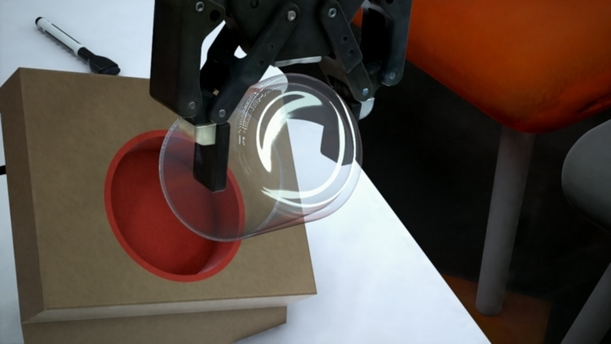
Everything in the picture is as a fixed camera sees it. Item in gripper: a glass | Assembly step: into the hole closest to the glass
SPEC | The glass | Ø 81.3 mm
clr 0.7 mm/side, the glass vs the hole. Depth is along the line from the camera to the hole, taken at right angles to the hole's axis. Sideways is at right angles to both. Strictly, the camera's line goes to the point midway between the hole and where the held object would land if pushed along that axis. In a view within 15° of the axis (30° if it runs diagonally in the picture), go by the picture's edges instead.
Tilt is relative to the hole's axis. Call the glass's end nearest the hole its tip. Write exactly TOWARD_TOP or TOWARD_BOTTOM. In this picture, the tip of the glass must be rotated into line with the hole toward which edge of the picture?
TOWARD_BOTTOM
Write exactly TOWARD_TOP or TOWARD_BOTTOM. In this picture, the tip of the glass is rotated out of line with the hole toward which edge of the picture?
TOWARD_TOP
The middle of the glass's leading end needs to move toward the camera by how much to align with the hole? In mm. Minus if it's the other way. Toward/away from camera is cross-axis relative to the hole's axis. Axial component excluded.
+32
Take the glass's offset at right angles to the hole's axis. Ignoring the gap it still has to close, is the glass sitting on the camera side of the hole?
No
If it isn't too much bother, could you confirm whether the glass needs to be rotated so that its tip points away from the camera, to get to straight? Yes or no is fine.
No
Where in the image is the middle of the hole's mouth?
(177, 204)
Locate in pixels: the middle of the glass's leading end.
(222, 172)
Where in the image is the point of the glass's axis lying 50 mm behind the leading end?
(266, 158)
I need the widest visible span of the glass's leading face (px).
140 px
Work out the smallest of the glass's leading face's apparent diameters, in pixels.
121 px
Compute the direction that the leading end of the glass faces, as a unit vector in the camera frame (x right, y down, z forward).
[-0.54, 0.15, 0.83]
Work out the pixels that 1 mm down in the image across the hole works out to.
1.8
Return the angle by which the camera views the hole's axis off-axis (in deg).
33.9°
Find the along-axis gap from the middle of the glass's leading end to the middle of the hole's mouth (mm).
10 mm
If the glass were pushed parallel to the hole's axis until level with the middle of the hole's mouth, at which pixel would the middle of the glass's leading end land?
(213, 177)
